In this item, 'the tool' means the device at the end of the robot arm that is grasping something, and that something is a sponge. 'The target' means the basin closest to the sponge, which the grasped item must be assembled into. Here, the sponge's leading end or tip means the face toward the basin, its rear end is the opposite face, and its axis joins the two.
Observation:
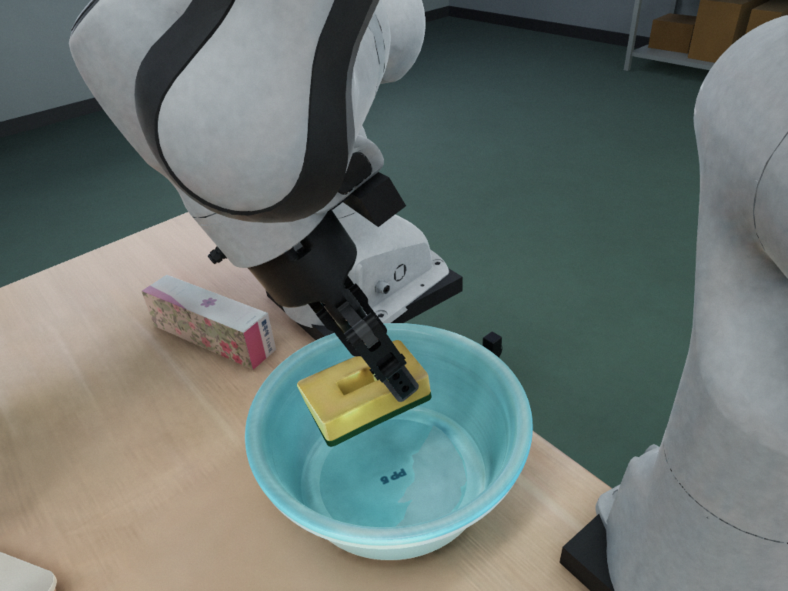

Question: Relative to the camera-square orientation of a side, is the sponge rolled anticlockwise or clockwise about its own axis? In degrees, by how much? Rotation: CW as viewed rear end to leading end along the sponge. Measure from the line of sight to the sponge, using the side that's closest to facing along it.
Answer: 13° anticlockwise

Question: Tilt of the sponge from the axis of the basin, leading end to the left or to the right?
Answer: right

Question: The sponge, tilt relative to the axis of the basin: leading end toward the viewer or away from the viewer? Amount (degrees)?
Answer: 6° toward

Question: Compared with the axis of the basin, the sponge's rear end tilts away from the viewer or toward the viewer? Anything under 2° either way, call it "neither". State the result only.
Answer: away

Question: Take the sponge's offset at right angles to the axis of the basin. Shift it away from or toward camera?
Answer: Toward
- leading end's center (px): [368, 402]
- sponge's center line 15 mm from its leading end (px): [364, 389]
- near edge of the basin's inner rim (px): [401, 529]
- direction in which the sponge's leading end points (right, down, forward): [0.19, 0.84, 0.51]
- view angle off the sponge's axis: 50°
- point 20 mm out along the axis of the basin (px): [387, 403]
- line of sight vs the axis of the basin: 42°
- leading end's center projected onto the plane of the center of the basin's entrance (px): [369, 410]
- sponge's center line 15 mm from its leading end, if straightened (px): [367, 390]
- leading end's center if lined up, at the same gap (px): [387, 411]
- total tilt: 9°
